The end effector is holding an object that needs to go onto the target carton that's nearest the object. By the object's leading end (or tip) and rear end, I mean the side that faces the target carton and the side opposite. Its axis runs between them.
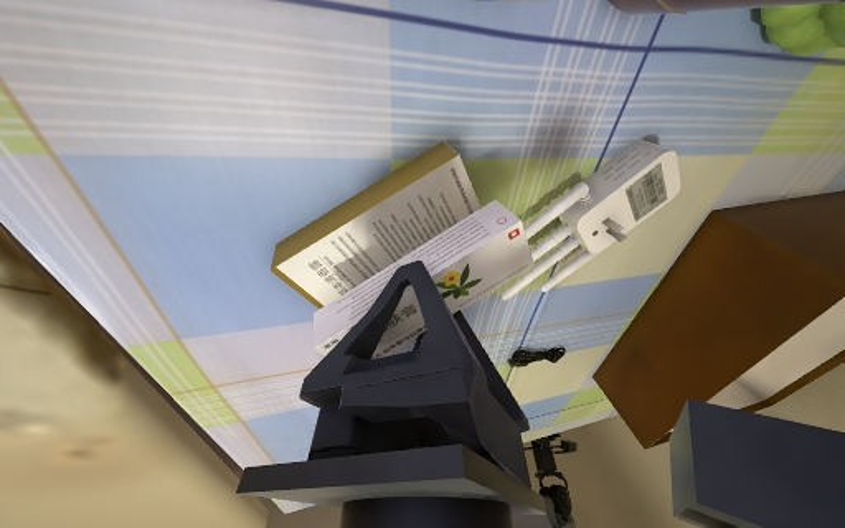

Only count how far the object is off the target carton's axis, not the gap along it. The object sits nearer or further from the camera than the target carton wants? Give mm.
Further, 5.1 mm.
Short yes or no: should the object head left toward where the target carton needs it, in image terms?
Yes
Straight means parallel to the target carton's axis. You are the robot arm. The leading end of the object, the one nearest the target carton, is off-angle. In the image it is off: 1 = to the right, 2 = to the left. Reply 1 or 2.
2
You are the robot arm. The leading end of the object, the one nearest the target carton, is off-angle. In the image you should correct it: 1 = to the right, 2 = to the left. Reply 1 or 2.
1
